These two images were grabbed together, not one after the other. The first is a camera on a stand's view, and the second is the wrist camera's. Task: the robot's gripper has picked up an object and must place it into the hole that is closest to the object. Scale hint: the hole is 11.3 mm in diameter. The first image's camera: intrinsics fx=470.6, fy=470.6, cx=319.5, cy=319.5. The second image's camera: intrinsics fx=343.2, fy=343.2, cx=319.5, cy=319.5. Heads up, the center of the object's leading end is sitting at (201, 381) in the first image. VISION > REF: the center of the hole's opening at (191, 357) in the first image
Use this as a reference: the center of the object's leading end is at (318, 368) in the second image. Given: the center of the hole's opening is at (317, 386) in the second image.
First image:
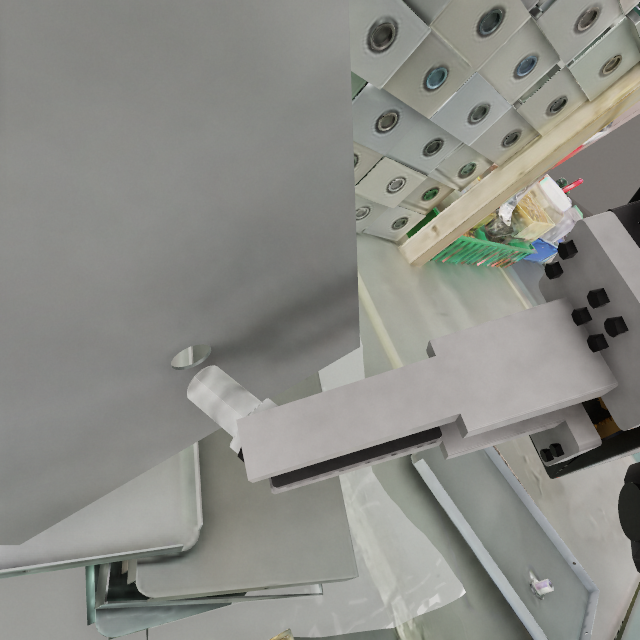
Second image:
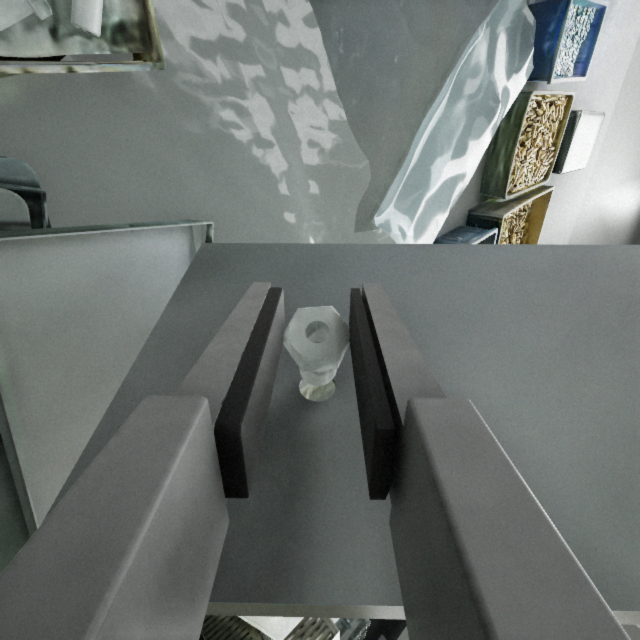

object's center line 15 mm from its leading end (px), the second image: (317, 348)
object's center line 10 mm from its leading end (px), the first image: (228, 403)
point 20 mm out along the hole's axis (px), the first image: (221, 419)
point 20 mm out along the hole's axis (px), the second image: (316, 340)
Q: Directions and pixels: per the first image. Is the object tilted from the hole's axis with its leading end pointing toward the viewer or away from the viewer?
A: away
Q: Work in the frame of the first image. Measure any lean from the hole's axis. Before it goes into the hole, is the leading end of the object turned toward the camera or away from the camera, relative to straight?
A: away
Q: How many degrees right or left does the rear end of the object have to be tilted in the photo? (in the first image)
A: 20.9° left.
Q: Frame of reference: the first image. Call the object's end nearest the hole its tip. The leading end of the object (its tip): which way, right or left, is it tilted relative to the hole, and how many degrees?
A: Left, 20.9°
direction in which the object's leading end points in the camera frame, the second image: [0.00, 0.47, 0.88]
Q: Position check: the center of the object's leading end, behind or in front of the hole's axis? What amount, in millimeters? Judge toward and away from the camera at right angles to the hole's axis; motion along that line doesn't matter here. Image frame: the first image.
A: 0.2 mm in front
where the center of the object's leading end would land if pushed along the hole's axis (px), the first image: (189, 357)
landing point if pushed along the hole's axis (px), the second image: (318, 385)
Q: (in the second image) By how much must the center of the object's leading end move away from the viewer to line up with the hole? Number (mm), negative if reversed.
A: -0.3
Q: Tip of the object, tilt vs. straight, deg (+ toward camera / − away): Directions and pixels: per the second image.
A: -21.3°
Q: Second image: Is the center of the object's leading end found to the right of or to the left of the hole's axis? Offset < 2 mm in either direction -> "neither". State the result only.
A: neither
